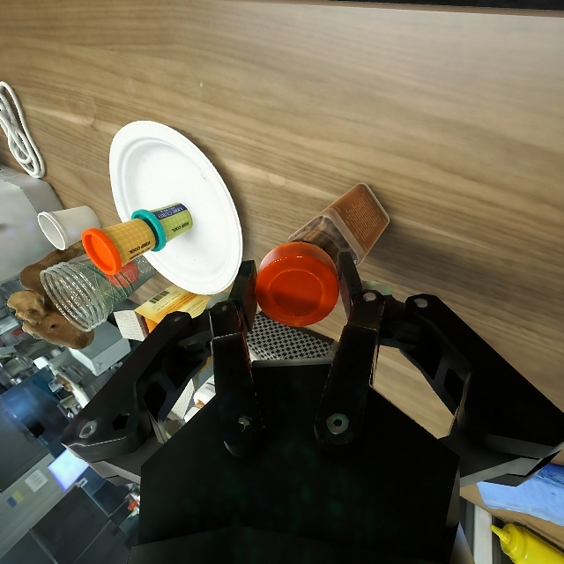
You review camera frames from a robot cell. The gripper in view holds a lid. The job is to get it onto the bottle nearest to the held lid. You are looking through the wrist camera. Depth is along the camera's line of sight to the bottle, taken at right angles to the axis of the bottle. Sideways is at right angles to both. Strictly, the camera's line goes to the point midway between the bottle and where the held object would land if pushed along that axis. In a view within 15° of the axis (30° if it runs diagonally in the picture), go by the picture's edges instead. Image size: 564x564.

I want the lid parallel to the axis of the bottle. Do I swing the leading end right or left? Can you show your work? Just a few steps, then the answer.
Leading end at (297, 278)
10 mm back along its center line: (296, 287)
If it were straight, that would be at (288, 287)
The difference has a component of 6.1 px right
At about 1.87 px/mm, that's 6.1 / 1.87 = 3.3 mm
Its tail end leans asin(3.3 / 10) = 19° that way, so its leading end points left
Answer: right

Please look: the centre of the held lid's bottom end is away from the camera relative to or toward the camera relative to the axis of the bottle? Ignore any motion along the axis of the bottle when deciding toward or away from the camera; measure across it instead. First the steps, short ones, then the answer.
Leading end at (297, 278), bottle at (307, 266)
Gap along the axis ≈ 21.6 mm
Pushed straight on, it lands at (313, 261)
Its miss has a component of 7.4 px toward the camera
Scale that way ≈ 1.28 px/mm
Offset = 7.4 / 1.28 = 5.8 mm
Answer: toward

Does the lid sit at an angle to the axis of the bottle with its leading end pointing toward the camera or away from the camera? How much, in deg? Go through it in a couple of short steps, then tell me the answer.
Leading end at (297, 278)
10 mm back along its center line: (296, 287)
If it were straight, that would be at (288, 287)
The difference has a component of 4.2 px toward the camera
At about 1.35 px/mm, that's 4.2 / 1.35 = 3.1 mm
Its tail end leans asin(3.1 / 10) = 18° that way, so its leading end points away from the camera
Answer: away, 18°
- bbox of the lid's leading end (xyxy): [258, 241, 337, 310]
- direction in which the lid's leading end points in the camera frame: [0.07, -0.50, 0.87]
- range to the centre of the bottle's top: 18.2 cm
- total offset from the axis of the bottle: 5.9 mm
